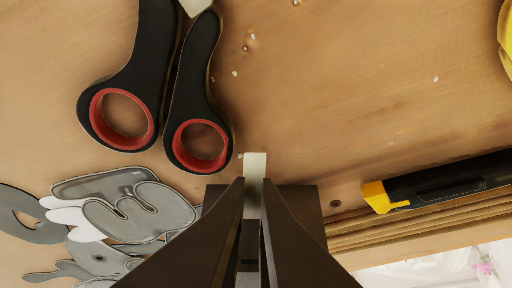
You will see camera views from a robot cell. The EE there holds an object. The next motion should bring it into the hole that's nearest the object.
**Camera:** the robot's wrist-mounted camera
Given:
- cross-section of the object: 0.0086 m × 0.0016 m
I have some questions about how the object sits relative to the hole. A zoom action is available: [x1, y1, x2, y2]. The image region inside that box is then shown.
[190, 140, 330, 280]
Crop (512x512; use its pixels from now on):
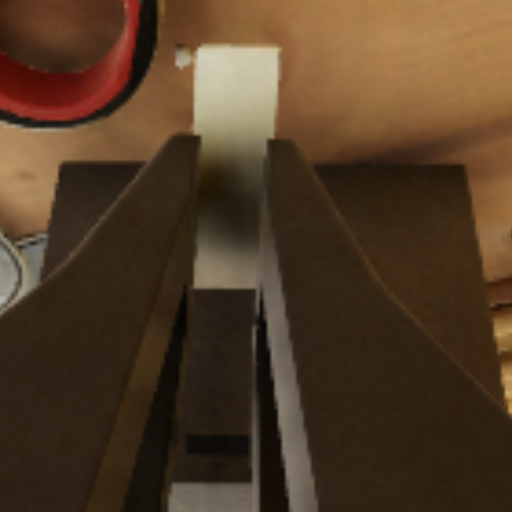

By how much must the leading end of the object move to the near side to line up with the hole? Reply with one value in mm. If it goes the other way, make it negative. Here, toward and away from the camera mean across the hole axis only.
+8.4

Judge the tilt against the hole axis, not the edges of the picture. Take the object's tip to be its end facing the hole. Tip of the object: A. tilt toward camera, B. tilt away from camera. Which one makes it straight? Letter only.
B

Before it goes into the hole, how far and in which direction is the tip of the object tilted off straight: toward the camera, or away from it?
14.7° toward the camera

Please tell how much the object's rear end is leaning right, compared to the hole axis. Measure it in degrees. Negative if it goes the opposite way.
+4.6

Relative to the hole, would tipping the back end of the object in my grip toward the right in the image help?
No

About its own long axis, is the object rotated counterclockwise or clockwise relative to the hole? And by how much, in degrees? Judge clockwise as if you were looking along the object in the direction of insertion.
counterclockwise, 0.5°

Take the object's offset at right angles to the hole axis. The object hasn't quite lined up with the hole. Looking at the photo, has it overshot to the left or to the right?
It has overshot to the right.

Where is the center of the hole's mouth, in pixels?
(223, 445)

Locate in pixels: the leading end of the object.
(225, 285)

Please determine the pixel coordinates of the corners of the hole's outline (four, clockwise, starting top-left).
(184, 434), (263, 435), (263, 455), (182, 454)

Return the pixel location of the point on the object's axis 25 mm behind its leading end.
(234, 90)

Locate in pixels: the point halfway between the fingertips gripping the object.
(231, 182)

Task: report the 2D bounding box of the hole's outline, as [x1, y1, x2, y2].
[182, 434, 263, 455]

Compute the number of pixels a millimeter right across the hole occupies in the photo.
8.5

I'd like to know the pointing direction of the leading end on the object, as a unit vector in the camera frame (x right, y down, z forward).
[-0.04, 0.90, 0.43]

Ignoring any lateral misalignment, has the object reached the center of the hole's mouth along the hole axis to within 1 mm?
no

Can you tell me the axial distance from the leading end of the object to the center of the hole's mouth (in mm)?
19.5 mm

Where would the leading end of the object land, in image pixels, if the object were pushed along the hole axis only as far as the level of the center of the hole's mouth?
(230, 379)

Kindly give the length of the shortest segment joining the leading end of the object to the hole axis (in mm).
8.5 mm
